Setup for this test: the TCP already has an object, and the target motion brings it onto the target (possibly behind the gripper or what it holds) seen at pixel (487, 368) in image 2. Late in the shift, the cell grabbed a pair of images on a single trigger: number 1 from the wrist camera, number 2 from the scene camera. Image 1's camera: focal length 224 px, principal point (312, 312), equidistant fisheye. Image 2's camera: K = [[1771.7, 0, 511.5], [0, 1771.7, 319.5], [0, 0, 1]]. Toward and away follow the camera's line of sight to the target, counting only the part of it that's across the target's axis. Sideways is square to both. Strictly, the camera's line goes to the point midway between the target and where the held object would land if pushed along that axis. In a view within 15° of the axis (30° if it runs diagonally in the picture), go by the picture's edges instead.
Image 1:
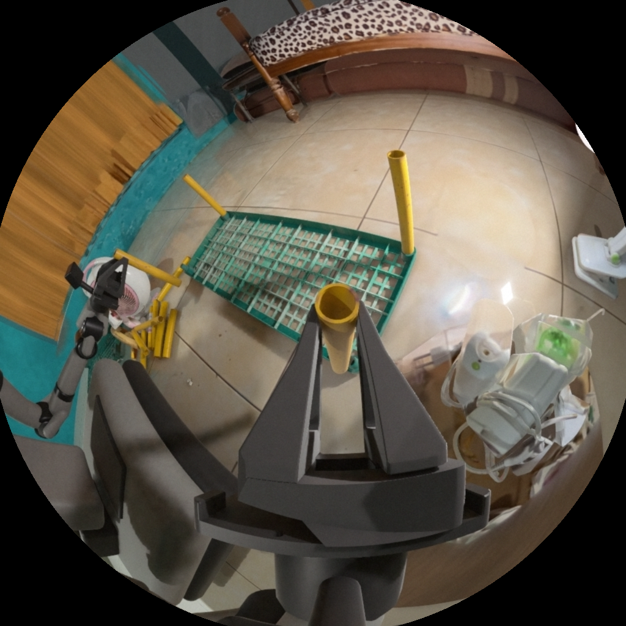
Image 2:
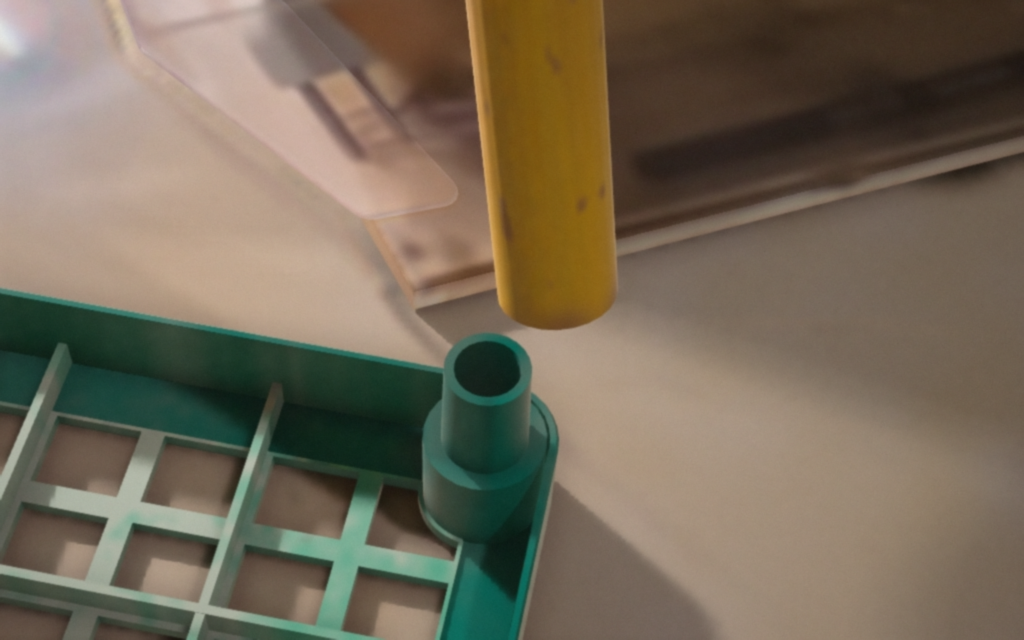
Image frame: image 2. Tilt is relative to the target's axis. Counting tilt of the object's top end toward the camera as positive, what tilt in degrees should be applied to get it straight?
14°
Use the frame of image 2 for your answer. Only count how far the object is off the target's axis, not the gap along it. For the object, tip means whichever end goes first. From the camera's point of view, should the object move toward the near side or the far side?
Toward the far side.
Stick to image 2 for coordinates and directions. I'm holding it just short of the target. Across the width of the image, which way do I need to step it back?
To the left.
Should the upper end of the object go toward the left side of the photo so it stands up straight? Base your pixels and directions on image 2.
No
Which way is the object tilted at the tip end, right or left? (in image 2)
Right
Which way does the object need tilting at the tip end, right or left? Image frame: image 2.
Left
